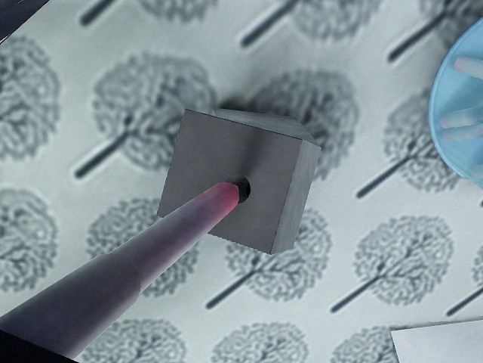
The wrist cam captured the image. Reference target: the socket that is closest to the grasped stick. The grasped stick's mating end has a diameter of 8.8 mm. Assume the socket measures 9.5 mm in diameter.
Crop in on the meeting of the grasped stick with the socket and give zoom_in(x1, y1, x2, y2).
zoom_in(160, 130, 260, 230)
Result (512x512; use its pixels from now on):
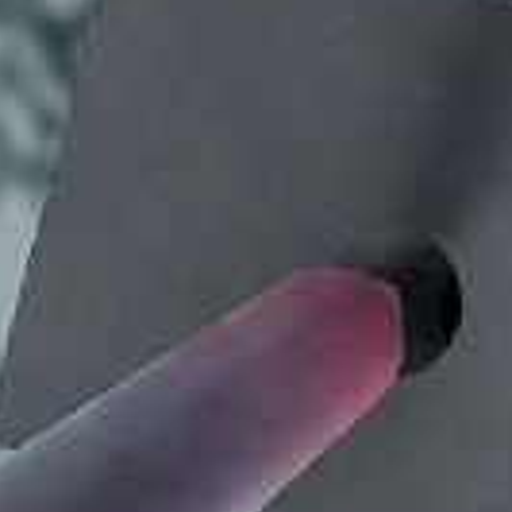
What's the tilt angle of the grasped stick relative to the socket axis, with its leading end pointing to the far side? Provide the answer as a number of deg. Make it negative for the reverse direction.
9
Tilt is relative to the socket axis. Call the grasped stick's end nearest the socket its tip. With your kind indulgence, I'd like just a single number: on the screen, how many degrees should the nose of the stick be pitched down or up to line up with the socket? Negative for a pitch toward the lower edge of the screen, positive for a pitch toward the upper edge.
-10°
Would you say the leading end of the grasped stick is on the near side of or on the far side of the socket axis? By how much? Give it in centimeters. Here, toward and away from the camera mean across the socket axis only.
0.0 cm
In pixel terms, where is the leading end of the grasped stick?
[385, 298]
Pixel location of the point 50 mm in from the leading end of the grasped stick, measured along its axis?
[169, 465]
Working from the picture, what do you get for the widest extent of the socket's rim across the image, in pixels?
151 px
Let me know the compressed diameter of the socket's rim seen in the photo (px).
140 px
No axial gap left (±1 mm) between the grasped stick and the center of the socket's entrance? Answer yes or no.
Yes
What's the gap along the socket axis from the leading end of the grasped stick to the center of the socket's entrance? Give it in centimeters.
0.1 cm
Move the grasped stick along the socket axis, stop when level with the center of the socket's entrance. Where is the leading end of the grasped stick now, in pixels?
[388, 298]
